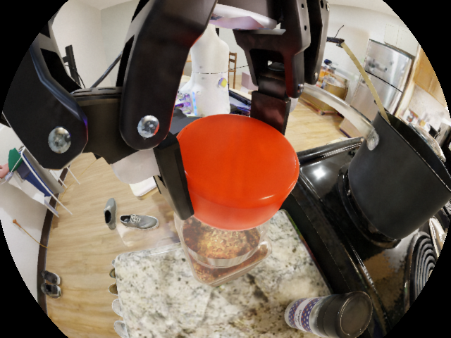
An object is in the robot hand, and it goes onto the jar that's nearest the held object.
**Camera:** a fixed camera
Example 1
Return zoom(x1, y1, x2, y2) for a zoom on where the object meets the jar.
zoom(120, 90, 350, 320)
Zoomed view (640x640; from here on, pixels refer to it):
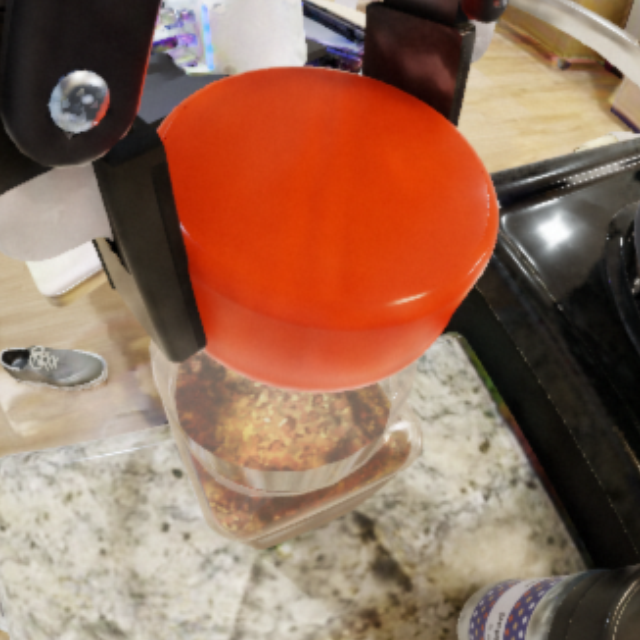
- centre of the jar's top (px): (283, 337)
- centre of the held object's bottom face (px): (311, 244)
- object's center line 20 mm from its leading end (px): (330, 163)
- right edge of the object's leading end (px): (454, 261)
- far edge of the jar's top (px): (293, 236)
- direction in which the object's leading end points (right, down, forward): [-0.12, 0.66, 0.75]
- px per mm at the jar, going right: 5.4
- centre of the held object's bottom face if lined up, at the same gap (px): (285, 304)
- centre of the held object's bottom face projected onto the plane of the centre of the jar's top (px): (307, 280)
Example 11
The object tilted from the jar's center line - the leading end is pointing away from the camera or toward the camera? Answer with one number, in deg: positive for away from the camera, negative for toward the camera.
3
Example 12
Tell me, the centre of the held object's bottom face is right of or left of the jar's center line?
right
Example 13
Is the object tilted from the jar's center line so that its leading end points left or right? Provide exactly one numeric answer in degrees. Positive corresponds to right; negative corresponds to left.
-5
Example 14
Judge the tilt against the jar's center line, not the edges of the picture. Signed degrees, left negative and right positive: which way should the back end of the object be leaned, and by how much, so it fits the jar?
-5°
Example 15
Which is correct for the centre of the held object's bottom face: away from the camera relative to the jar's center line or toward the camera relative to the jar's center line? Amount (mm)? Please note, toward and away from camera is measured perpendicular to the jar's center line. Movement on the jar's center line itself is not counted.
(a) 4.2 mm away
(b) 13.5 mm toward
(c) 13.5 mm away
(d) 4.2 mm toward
c
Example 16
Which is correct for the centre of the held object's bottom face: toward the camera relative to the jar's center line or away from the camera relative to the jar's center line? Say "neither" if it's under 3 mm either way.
away
